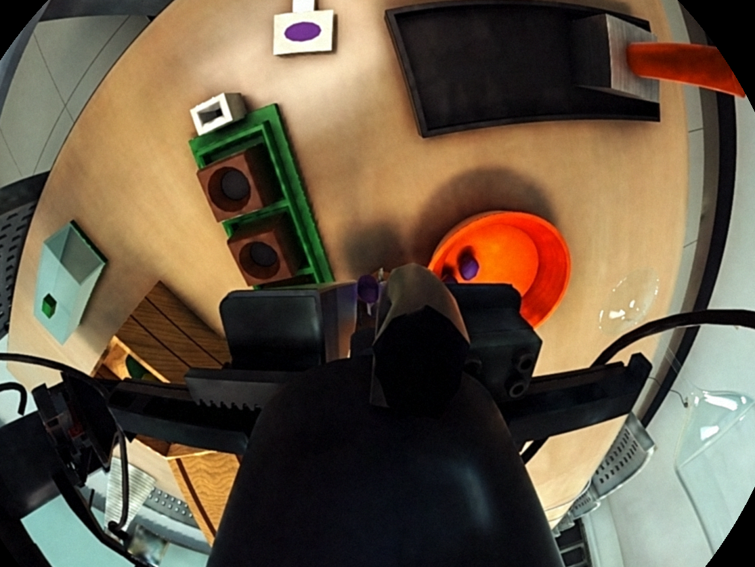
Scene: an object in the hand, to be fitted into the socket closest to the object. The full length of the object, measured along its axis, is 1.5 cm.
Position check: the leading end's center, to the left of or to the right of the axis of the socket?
Left

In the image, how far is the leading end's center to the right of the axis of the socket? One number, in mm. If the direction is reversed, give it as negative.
-3.6

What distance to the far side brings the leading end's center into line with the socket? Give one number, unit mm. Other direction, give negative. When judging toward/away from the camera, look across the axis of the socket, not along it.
-3.3

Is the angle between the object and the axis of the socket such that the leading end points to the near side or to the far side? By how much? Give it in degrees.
15.9 degrees to the near side

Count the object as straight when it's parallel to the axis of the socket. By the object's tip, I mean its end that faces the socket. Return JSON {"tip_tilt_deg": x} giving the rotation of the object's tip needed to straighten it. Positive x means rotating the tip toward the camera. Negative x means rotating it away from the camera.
{"tip_tilt_deg": -15.9}

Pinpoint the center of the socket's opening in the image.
[382, 304]

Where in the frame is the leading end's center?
[372, 299]

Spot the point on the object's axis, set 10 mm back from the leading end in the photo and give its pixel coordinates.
[367, 285]

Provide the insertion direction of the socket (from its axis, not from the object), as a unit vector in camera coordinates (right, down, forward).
[0.24, 0.48, 0.85]

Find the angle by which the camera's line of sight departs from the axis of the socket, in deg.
29.7

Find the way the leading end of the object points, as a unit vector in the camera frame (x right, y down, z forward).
[0.28, 0.69, 0.67]

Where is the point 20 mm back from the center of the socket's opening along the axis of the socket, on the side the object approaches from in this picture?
[374, 284]

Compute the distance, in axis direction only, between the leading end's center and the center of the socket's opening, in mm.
2.7

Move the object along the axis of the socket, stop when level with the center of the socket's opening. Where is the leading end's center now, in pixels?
[373, 301]

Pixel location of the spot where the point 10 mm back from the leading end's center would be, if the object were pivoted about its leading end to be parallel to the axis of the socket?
[368, 289]
